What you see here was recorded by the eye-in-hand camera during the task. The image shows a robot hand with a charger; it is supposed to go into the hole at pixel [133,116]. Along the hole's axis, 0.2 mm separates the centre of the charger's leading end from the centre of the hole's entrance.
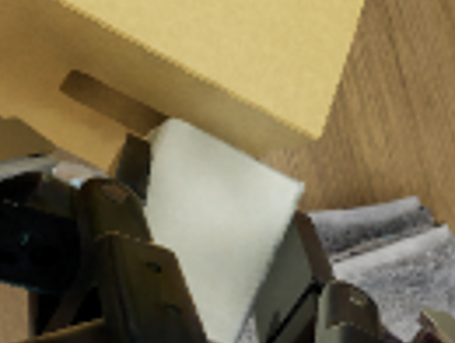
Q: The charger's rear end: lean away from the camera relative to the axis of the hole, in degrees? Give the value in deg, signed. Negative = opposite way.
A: 1

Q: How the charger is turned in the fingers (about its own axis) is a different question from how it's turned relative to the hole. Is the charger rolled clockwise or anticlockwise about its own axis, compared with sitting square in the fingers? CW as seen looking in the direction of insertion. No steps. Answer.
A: Clockwise

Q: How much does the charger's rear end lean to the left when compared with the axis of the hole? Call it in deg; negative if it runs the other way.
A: 1

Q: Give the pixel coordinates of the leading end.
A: [226, 153]

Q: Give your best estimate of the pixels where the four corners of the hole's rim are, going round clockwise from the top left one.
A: [74, 67], [221, 144], [183, 156], [54, 89]

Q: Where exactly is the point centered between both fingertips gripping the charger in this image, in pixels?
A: [200, 207]

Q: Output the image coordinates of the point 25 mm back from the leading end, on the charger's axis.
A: [187, 246]

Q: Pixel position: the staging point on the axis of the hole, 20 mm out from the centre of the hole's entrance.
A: [101, 187]

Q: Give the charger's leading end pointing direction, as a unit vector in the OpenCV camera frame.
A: [0.39, -0.84, 0.37]

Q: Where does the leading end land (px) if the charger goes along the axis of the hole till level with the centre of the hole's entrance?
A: [226, 153]

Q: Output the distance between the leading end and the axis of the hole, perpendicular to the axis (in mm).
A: 25 mm
